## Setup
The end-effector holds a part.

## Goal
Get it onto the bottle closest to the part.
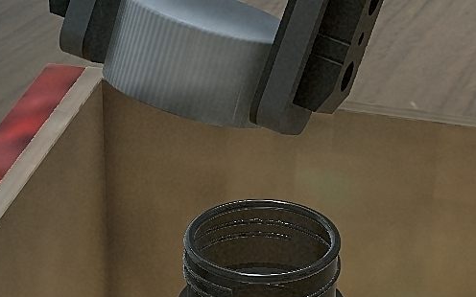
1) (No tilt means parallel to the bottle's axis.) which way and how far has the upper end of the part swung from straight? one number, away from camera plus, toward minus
+12°
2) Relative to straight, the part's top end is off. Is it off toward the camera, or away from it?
away
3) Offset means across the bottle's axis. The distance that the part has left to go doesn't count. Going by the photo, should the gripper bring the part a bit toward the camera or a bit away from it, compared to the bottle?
A bit toward the camera, 13.1 mm.
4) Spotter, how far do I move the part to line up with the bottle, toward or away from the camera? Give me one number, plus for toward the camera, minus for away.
+13.1 mm
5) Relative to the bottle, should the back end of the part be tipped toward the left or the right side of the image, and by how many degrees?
Toward the left side, 15 degrees
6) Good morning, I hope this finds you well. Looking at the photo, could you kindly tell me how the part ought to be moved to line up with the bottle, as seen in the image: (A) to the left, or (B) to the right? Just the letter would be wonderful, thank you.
B
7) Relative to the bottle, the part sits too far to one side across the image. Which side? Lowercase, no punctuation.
left
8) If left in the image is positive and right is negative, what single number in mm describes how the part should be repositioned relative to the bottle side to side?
-15.1 mm
